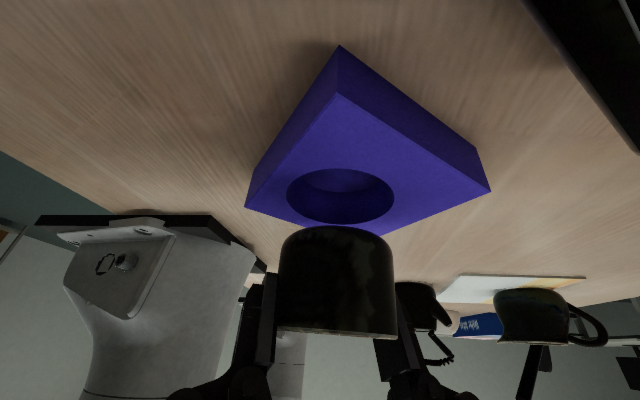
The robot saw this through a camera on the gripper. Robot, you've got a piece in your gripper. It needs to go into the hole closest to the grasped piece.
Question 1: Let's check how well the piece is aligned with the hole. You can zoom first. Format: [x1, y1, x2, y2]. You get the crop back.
[210, 130, 450, 370]
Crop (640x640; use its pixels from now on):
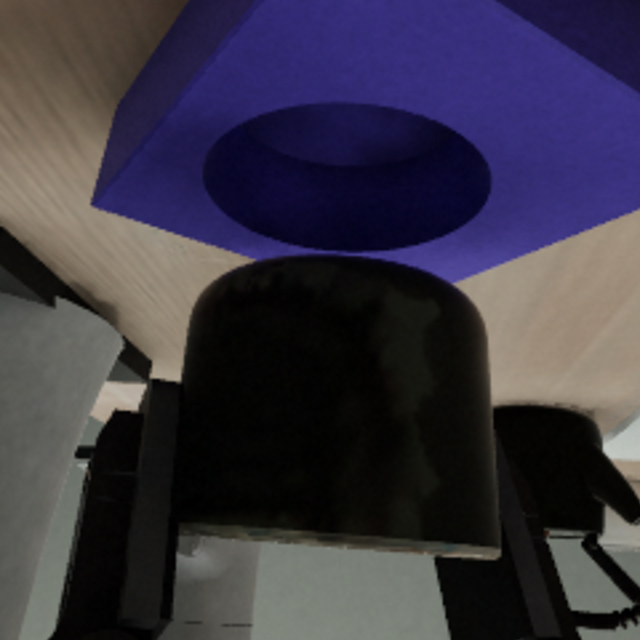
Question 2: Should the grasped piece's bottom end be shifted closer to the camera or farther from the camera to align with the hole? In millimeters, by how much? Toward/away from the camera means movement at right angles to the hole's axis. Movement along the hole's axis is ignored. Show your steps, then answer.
Leading end at (337, 299), hole at (344, 191)
Gap along the axis ≈ 23.2 mm
Pushed straight in, it lands at (341, 201)
Its miss has a component of 9.9 px farther from the camera
Scale that way ≈ 2.3 px/mm
Offset = 9.9 / 2.3 = 4.3 mm
Answer: 4.3 mm closer
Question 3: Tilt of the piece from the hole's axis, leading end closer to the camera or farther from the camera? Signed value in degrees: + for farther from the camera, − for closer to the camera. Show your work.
If it were straight, the piece would be seen about 69° from end-on
It's seen about 71° from end-on
Its rear end leans 71 - 69 = 2° farther from the camera, so its leading end points closer to the camera
Answer: -2
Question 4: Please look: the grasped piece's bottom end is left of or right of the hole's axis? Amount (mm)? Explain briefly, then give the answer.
Leading end at (337, 299), hole at (344, 191)
Gap along the axis ≈ 23.2 mm
Pushed straight in, it lands at (341, 201)
Its miss has a component of 2.8 px left
Scale that way ≈ 4.58 px/mm
Offset = 2.8 / 4.58 = 0.6 mm
Answer: 0.6 mm left
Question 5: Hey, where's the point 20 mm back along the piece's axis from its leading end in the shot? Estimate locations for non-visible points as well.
(333, 401)
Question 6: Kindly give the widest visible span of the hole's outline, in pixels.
288
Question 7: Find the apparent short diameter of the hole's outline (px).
149
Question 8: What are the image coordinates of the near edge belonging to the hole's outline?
(348, 101)
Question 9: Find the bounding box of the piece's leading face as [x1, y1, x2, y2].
[210, 248, 468, 336]
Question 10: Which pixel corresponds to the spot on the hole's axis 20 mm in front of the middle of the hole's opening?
(341, 277)
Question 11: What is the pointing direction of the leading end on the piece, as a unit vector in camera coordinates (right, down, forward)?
[0.07, -0.87, 0.48]
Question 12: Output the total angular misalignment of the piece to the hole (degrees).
2
